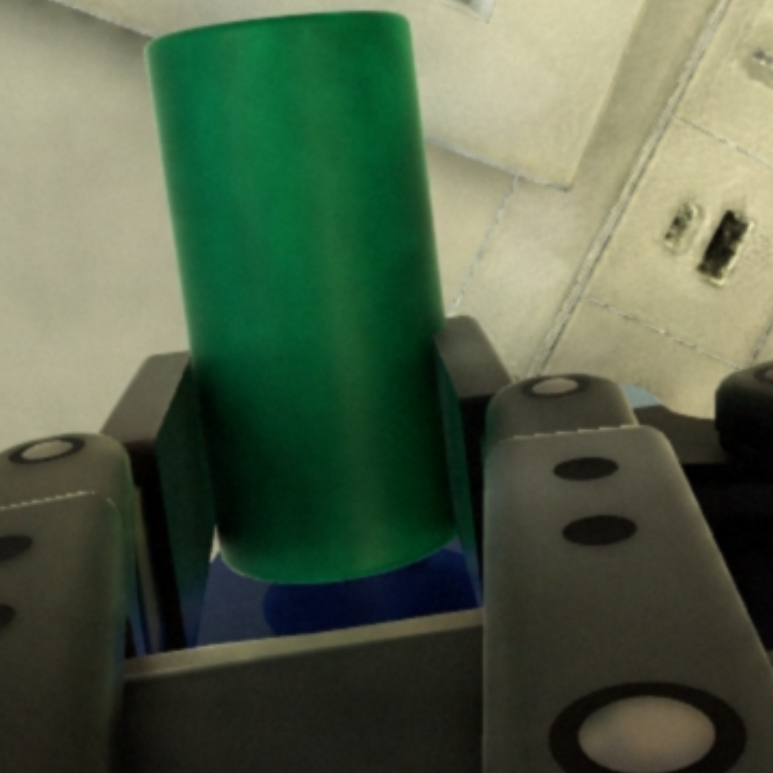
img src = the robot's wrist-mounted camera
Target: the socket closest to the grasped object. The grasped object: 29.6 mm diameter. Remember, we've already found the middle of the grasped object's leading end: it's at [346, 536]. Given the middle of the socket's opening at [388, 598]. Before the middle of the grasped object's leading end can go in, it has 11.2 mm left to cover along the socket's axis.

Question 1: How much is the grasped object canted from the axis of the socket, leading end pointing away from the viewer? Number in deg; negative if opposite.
-6
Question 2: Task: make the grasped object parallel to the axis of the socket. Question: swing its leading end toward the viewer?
no
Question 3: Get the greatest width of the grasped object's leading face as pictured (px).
251 px
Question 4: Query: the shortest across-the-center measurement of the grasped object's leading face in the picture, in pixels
83 px
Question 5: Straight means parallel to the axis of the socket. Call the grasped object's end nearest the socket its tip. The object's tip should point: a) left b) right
a
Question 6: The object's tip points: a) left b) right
b
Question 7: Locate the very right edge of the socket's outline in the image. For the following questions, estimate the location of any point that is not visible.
[511, 594]
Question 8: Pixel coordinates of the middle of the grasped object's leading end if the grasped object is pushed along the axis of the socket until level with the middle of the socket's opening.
[347, 621]
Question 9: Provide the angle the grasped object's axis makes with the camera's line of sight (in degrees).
71°
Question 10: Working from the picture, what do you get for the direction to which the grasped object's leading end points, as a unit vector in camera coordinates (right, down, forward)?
[0.12, 0.98, 0.14]
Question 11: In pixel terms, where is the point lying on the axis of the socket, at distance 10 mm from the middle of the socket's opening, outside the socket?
[388, 525]
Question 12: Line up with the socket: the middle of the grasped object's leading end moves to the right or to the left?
right
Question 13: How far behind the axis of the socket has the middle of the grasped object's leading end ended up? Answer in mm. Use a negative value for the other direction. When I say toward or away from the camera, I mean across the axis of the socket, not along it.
-6
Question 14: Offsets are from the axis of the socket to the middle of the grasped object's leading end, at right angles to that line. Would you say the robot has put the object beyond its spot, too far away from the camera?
No
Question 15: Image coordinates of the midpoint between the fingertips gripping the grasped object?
[322, 425]
